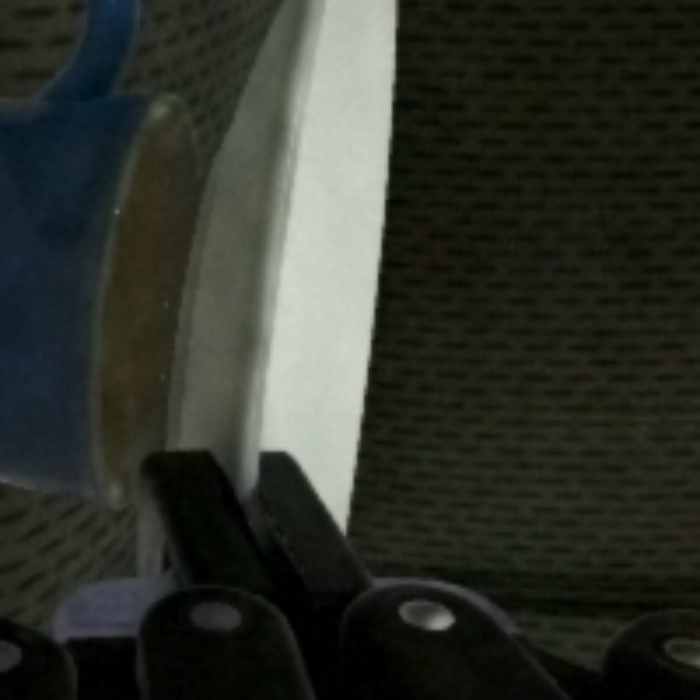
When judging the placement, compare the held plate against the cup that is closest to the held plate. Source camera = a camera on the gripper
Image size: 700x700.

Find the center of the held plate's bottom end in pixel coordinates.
(217, 359)

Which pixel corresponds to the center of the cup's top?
(154, 303)

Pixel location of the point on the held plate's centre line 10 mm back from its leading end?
(288, 367)

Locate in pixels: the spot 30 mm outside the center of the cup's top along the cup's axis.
(361, 325)

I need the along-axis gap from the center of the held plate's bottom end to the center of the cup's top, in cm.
1.1

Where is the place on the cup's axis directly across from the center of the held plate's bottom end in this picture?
(229, 311)

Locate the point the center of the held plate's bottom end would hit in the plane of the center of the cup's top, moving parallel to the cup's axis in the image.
(140, 350)

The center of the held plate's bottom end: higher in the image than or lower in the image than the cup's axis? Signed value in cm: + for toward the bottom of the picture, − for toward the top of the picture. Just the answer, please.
0.7

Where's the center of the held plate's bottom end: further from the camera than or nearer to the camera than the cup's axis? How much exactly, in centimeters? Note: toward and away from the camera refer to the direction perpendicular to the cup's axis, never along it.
Can't tell exactly from this view: probably between 1.2 cm nearer and 0.1 cm nearer. A closer look or another angle would help.
